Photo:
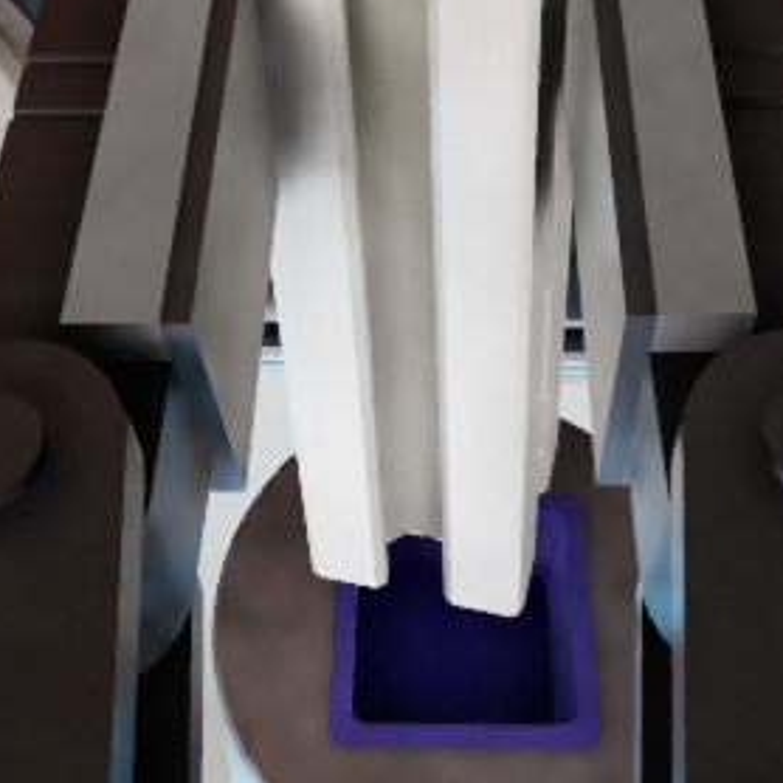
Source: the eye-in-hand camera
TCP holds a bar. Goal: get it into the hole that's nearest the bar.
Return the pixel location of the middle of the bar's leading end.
[439, 500]

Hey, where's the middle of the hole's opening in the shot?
[463, 610]

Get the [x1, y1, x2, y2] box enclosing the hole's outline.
[350, 506, 578, 725]

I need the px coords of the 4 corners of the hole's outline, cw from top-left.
[359, 506], [563, 510], [578, 725], [350, 722]

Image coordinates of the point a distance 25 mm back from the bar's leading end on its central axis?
[434, 344]

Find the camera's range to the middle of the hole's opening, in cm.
15.5 cm

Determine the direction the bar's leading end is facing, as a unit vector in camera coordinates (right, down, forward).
[0.01, 0.77, 0.63]

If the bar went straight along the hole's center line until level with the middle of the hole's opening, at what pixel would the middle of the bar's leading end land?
[434, 545]

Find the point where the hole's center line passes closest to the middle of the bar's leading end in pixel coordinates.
[470, 567]

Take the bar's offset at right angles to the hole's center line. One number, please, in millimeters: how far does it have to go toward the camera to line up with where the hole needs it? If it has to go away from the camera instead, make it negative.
+6.5 mm

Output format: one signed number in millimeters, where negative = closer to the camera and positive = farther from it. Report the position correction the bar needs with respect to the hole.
-6.5

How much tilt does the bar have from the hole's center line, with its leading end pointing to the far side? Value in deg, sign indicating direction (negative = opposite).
-5

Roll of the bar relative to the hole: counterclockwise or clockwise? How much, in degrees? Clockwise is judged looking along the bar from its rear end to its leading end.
14° clockwise

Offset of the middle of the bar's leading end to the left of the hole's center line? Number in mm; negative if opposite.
3.9

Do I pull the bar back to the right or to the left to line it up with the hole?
right

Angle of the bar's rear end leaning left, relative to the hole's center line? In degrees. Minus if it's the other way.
5

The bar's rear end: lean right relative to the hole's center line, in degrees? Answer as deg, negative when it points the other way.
-5

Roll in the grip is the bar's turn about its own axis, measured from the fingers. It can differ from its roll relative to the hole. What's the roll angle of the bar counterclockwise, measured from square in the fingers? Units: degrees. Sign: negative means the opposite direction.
-13

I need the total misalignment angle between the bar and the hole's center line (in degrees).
7
